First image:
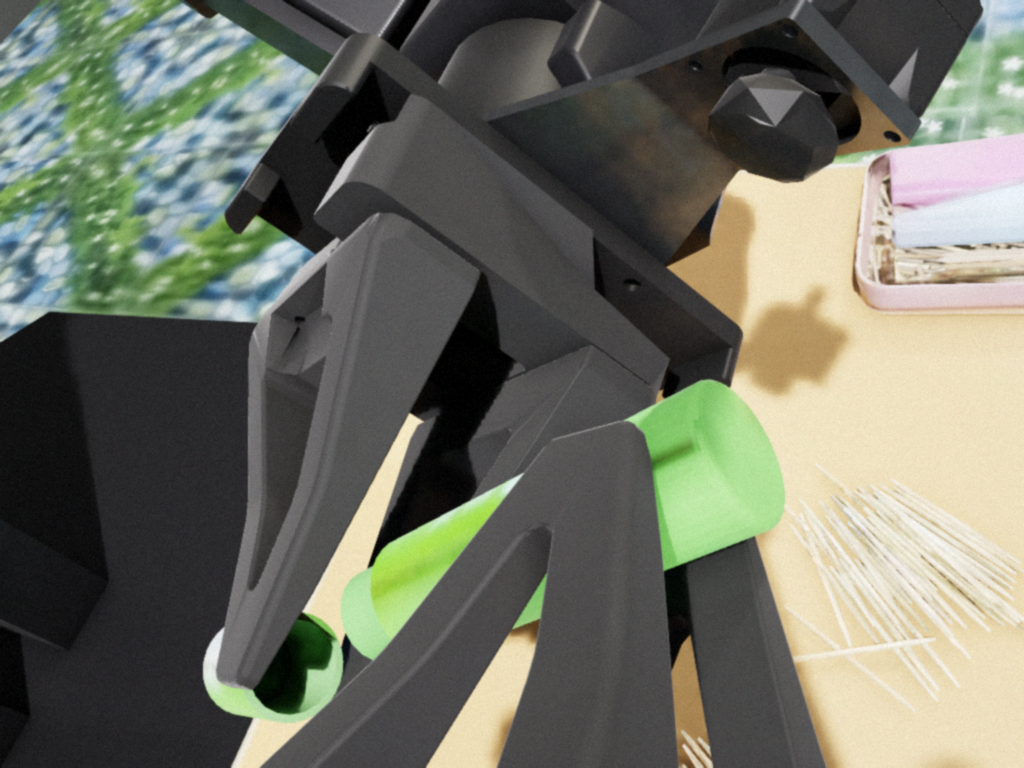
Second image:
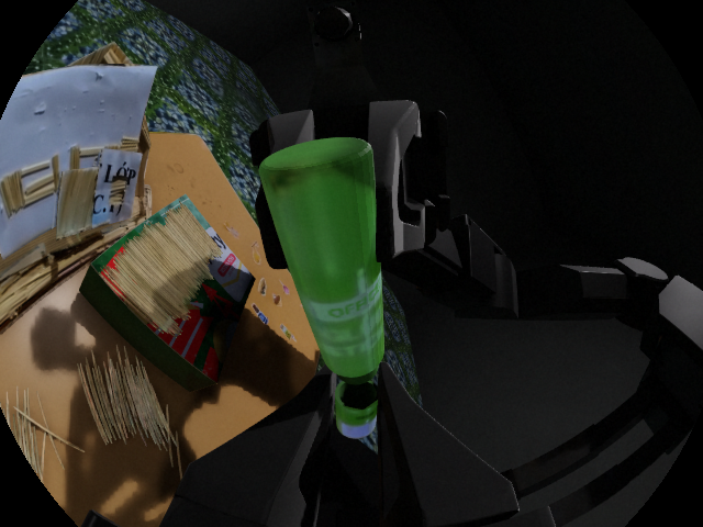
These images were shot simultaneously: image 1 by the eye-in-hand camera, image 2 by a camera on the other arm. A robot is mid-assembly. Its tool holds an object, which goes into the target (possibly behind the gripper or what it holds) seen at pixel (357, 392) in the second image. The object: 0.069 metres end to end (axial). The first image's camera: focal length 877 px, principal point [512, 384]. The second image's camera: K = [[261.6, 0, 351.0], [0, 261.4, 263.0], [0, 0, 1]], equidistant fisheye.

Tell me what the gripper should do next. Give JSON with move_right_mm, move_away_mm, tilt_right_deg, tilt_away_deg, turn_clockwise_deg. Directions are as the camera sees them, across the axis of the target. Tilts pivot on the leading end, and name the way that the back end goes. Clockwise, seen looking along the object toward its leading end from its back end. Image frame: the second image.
{"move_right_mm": 0.7, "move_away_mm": 8.8, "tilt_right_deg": 6, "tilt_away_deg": 18, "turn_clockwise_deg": 0}
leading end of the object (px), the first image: [378, 615]
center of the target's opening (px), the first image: [293, 666]
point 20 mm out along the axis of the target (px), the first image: [338, 667]
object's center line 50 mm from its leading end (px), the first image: [620, 505]
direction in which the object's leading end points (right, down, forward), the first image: [-0.71, 0.43, 0.56]
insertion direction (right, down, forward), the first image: [-0.56, 0.25, 0.79]
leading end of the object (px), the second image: [356, 365]
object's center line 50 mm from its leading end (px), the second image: [331, 242]
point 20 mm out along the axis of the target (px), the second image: [358, 359]
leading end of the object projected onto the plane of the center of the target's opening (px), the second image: [355, 409]
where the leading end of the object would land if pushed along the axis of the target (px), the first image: [317, 620]
